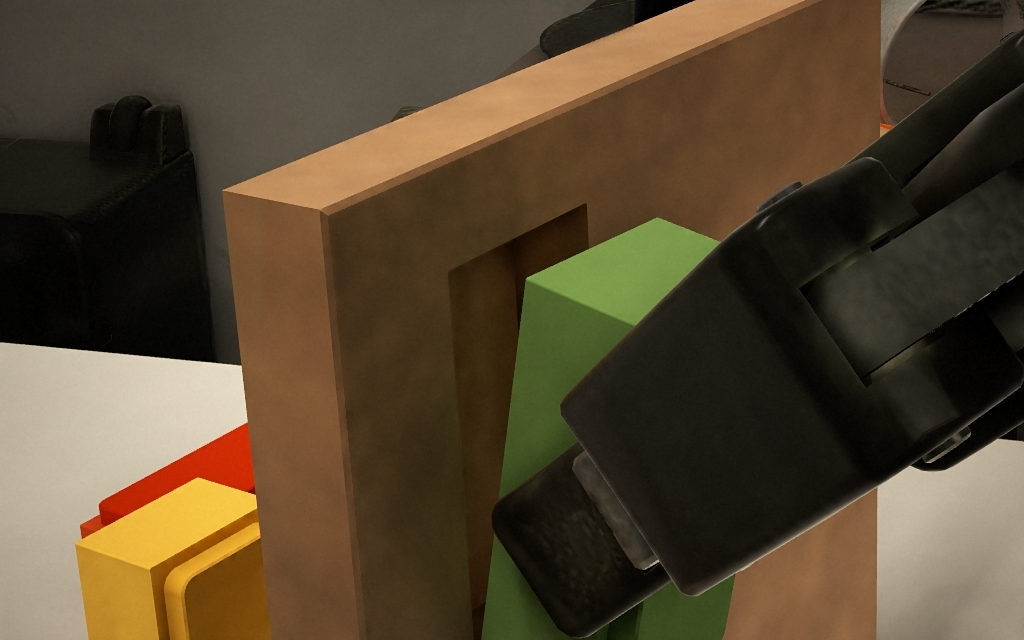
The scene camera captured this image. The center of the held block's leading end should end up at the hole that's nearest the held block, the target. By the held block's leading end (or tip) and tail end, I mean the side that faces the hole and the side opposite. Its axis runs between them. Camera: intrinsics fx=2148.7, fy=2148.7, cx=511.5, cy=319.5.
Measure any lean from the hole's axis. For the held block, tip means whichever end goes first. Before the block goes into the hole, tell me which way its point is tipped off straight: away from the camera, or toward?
Toward

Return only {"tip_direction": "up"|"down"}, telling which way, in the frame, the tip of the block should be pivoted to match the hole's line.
{"tip_direction": "down"}

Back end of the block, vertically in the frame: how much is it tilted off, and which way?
9.2°, down

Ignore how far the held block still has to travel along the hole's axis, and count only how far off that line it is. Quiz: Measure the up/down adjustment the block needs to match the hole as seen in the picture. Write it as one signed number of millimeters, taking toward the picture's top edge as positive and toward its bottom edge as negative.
-1 mm

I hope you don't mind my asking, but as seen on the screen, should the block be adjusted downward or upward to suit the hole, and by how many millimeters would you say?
Downward, 1 mm

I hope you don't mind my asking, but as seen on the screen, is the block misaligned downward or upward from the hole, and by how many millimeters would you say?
Upward, 1 mm

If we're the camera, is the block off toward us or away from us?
toward us

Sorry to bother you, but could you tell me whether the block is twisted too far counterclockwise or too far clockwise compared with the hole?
Clockwise

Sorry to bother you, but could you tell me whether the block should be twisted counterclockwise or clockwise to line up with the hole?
Counterclockwise
